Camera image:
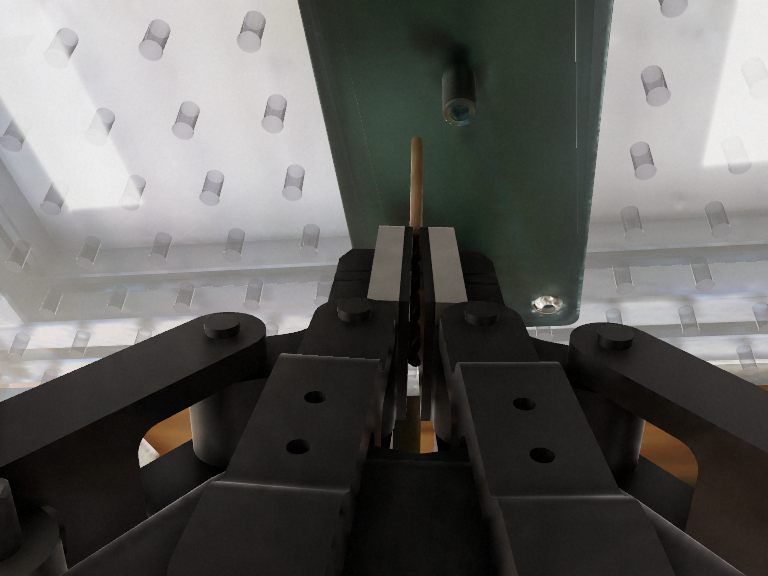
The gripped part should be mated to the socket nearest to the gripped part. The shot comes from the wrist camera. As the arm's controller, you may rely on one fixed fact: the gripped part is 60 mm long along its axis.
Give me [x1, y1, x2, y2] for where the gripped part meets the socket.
[300, 10, 510, 220]
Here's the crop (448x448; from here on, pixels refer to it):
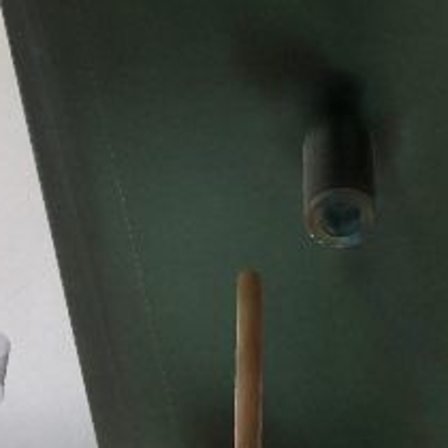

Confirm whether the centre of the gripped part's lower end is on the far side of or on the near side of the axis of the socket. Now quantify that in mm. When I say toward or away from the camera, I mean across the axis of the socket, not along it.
1.9 mm to the near side

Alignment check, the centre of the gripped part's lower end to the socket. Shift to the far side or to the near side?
far side
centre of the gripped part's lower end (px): (250, 277)
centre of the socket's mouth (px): (341, 220)
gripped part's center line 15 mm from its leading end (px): (248, 377)
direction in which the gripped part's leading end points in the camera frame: [0.04, -0.77, 0.64]
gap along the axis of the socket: 11.9 mm
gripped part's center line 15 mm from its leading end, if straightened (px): (247, 375)
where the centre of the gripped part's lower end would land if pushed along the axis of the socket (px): (251, 207)
